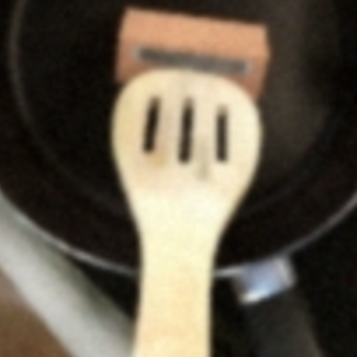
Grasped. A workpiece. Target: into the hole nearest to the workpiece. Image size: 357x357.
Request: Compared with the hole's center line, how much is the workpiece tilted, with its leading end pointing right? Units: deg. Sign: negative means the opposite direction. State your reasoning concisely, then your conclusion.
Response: Leading end at [190, 75]
50 mm back along its center line: [186, 139]
If it were straight, that would be at [186, 139]
The difference has a component of 0.1 px right
At about 2.6 px/mm, that's 0.1 / 2.6 = 0.0 mm
Its rear end leans asin(0.0 / 50) = 0° that way
Answer: 0

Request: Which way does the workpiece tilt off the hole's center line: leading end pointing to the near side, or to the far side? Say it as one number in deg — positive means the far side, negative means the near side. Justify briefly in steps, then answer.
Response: If it were straight, the workpiece would be seen about 29° from end-on
It's seen about 29° from end-on
Its rear end leans 29 - 29 = 0°
Answer: 0
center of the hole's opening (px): [191, 61]
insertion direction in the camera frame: [0.08, -0.57, 0.81]

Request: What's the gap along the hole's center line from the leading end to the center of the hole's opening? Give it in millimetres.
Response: Can't tell exactly at this size: roughly 0 to 25 mm. A closer look would help.
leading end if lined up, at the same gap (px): [191, 66]
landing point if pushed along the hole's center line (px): [191, 71]
